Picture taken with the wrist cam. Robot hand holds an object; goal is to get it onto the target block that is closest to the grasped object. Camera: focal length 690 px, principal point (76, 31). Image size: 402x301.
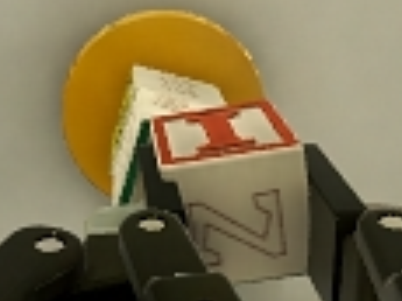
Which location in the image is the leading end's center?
(216, 163)
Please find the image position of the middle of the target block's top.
(181, 184)
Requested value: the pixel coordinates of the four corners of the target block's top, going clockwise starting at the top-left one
(140, 116), (255, 146), (221, 251), (111, 221)
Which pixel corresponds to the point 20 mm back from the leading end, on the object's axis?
(231, 199)
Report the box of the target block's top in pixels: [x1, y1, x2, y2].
[111, 116, 255, 251]
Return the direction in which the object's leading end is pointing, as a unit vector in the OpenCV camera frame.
[0.03, -0.23, 0.97]
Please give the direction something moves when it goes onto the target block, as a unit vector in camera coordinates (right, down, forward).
[0.07, -0.18, 0.98]
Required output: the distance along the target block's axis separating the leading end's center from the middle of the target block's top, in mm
4
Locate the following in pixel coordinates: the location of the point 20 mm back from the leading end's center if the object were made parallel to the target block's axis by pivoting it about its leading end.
(228, 195)
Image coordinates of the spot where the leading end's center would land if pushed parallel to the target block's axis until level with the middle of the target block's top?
(214, 158)
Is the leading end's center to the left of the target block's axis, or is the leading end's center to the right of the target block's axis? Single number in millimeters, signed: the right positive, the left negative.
10
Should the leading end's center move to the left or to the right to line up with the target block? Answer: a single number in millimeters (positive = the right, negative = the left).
-10
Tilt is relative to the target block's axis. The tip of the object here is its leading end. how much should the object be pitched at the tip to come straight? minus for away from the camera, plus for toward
-3°
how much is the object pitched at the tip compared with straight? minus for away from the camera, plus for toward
+3°
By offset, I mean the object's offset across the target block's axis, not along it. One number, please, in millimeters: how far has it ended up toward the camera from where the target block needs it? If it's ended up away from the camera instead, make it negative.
+5 mm
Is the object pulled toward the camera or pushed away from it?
pulled
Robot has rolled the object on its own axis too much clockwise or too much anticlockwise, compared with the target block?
anticlockwise
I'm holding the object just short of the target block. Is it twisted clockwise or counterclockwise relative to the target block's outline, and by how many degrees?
Counterclockwise, 24 degrees.
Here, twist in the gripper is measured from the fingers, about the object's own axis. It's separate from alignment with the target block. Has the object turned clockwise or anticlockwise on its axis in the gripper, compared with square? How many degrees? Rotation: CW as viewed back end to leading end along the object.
9° anticlockwise
